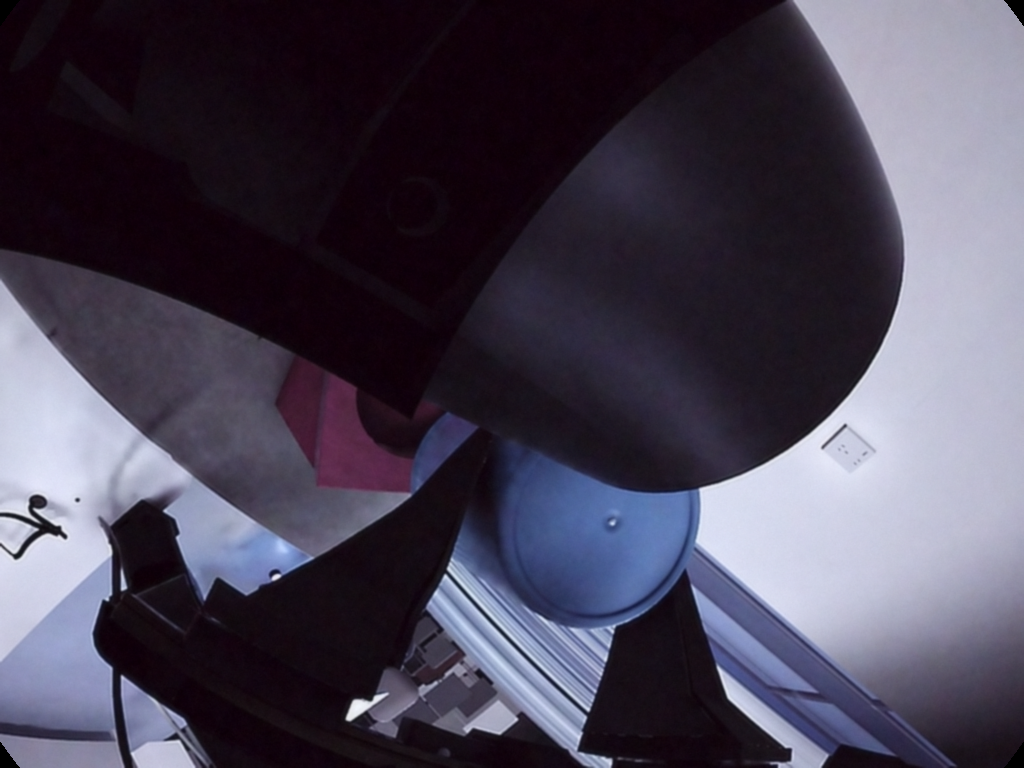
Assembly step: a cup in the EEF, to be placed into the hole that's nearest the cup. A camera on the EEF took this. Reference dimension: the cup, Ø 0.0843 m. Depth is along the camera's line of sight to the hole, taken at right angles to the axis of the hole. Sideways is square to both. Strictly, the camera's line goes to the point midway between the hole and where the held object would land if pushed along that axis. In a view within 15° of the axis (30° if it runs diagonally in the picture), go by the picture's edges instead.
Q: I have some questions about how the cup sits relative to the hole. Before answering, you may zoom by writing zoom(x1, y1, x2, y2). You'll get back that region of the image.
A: zoom(310, 178, 900, 768)
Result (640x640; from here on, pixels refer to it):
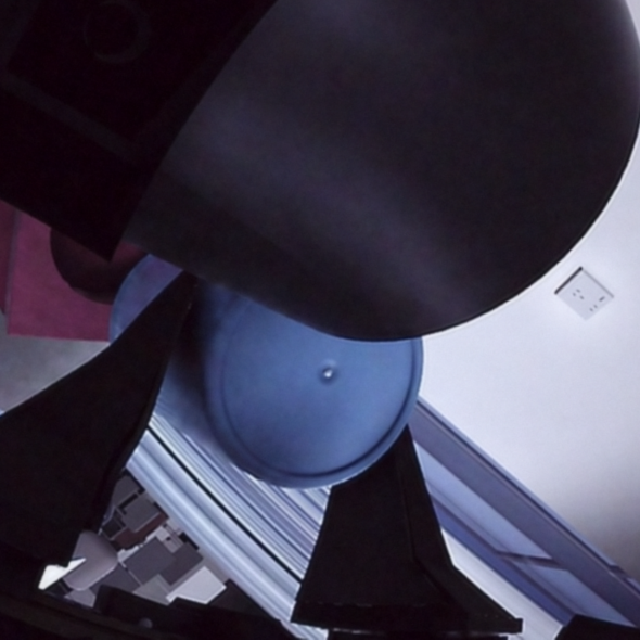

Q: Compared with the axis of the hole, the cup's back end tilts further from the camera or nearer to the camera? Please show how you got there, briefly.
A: Leading end at [206, 331]
50 mm back along its center line: [243, 344]
If it were straight, that would be at [271, 369]
The difference has a component of 32.1 px nearer to the camera
At about 2.29 px/mm, that's 32.1 / 2.29 = 14.0 mm
Its back end leans asin(14.0 / 50) = 16° that way, so its leading end points further from the camera
Answer: nearer

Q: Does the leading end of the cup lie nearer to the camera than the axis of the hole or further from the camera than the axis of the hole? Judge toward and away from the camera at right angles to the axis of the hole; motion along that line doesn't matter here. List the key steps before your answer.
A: Leading end at [206, 331], hole at [117, 237]
Gap along the axis ≈ 107.5 mm
Pushed straight in, it lands at [130, 285]
Its miss has a component of 32.7 px further from the camera
Scale that way ≈ 1.49 px/mm
Offset = 32.7 / 1.49 = 21.9 mm
Answer: further

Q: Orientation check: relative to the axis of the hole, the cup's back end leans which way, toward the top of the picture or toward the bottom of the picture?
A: up

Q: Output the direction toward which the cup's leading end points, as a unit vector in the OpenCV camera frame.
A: [-0.27, 0.14, 0.95]
